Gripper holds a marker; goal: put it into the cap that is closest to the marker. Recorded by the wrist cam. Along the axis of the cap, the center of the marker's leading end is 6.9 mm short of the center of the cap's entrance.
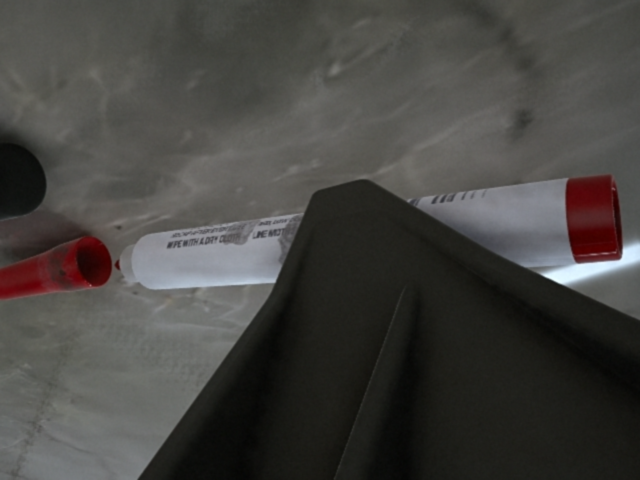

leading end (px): x=115, y=265
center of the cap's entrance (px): x=94, y=261
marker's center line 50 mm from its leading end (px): x=264, y=250
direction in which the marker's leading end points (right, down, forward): [-0.84, 0.09, 0.54]
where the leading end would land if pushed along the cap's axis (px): x=94, y=270

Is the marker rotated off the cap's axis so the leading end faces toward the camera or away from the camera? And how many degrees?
away, 14 degrees

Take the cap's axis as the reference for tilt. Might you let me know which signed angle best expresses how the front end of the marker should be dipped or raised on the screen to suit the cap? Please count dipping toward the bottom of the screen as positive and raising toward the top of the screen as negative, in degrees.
+5°

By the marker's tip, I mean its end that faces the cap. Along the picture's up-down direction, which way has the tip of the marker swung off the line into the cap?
Upward

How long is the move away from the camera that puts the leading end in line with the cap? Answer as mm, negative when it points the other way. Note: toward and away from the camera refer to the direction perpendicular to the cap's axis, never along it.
0.8

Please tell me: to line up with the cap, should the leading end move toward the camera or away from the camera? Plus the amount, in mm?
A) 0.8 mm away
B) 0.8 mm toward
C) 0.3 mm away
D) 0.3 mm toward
A
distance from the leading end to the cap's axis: 2.5 mm
